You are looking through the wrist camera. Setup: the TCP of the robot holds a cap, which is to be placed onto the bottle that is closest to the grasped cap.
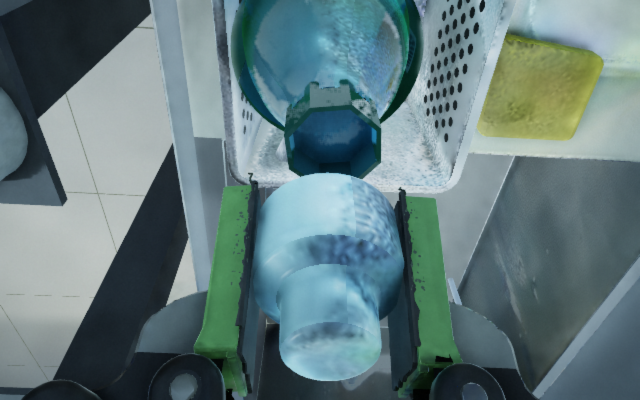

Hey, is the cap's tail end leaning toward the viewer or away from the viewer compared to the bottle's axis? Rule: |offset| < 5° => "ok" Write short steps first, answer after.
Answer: If it were straight, the cap would be seen about 42° from end-on
It's seen about 41° from end-on
Its tail end leans 42 - 41 = 1° toward the viewer, so its leading end points away from the viewer
Final answer: ok
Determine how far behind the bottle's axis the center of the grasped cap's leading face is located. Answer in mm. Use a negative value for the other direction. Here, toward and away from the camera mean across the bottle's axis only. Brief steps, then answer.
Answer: Leading end at (326, 227), bottle at (333, 149)
Gap along the axis ≈ 25.3 mm
Pushed straight on, it lands at (324, 169)
Its miss has a component of 19.6 px away from the viewer
Scale that way ≈ 2.87 px/mm
Offset = 19.6 / 2.87 = 6.8 mm
Final answer: 6.8
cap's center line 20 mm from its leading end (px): (328, 289)
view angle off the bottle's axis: 32°
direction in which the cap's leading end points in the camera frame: [-0.01, -0.61, 0.79]
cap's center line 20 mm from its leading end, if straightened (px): (328, 290)
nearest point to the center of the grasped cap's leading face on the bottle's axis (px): (337, 205)
